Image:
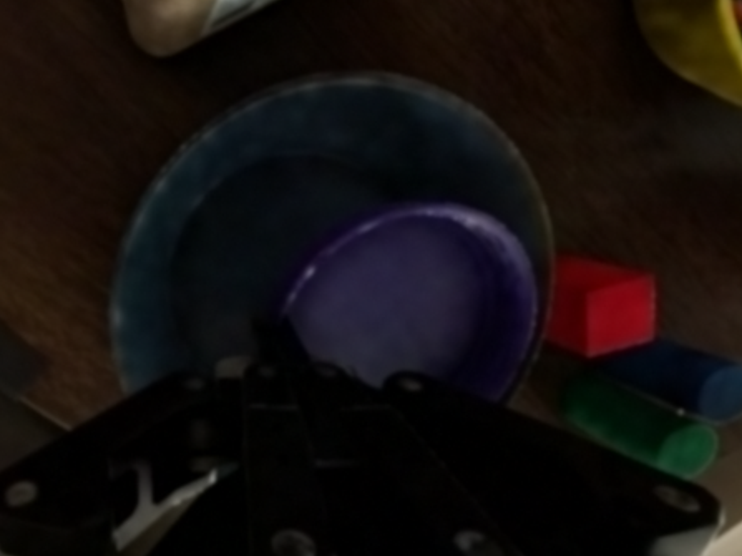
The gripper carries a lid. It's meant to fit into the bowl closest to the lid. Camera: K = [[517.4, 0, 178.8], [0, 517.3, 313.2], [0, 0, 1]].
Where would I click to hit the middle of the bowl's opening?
(334, 318)
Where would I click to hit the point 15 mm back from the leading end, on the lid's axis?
(403, 348)
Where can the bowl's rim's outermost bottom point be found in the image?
(317, 505)
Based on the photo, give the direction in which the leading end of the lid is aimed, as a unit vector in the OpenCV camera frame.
[-0.18, -0.38, 0.91]
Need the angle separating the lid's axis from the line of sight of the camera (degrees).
40°
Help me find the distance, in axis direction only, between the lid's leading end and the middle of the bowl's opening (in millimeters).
18.8 mm
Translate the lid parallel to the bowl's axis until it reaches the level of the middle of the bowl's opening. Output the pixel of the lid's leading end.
(357, 315)
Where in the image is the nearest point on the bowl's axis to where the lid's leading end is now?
(353, 334)
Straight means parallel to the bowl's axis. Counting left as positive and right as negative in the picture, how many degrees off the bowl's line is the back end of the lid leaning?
-6°
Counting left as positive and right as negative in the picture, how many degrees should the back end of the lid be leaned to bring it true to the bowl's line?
6°
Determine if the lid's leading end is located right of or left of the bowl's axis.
right
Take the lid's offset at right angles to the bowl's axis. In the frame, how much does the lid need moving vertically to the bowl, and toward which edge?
1.3 mm, toward the bottom edge
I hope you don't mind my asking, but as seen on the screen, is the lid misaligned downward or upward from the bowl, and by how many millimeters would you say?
Upward, 1.3 mm
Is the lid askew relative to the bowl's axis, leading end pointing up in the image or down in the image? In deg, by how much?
up, 6°
